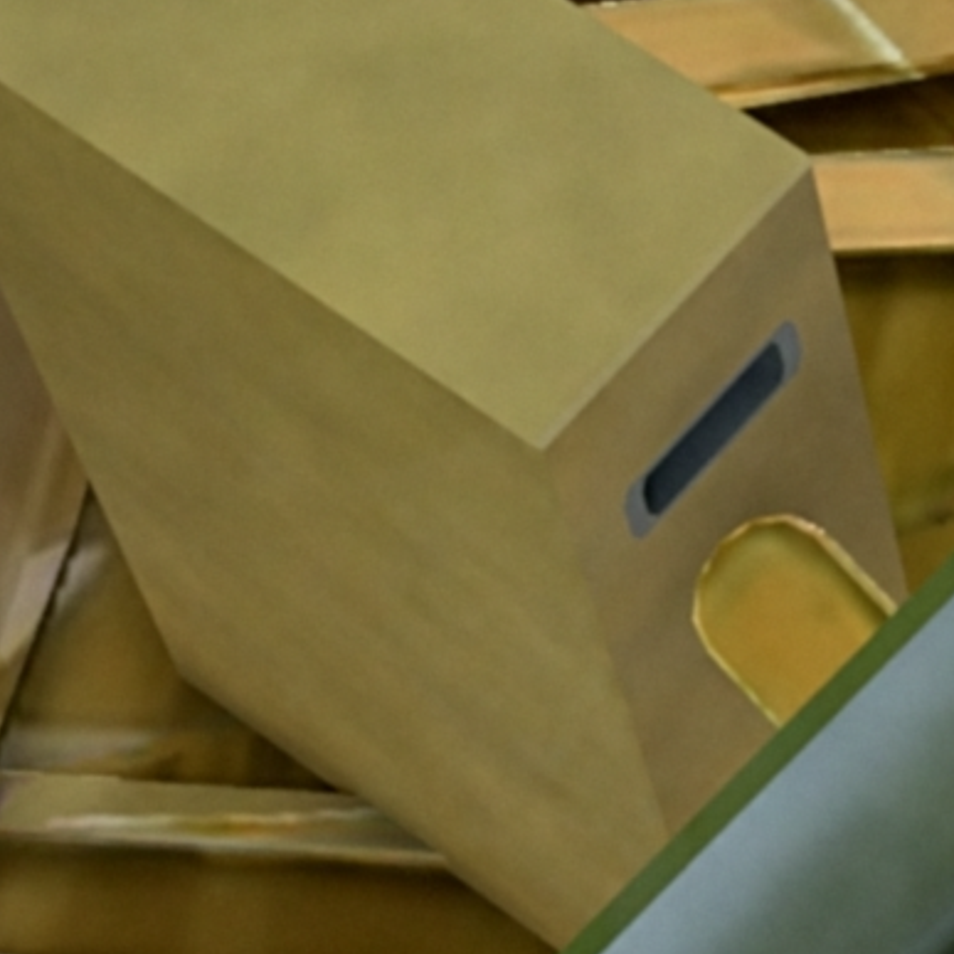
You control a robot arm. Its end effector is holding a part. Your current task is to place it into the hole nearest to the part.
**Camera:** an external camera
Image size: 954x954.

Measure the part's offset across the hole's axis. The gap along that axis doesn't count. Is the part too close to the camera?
Yes.
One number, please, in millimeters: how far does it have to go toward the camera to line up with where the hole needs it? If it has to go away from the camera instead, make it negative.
-8.2 mm
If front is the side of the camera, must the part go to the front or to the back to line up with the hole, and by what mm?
To the back, 8.2 mm.
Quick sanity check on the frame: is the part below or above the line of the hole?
Below
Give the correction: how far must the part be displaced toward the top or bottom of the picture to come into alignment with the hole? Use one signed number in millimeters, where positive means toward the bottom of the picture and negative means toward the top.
-5.3 mm
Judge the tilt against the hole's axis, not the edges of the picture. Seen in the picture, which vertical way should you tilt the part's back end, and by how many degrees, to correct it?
Up, 12°
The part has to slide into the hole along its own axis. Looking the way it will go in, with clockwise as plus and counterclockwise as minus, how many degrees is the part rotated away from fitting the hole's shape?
-26°
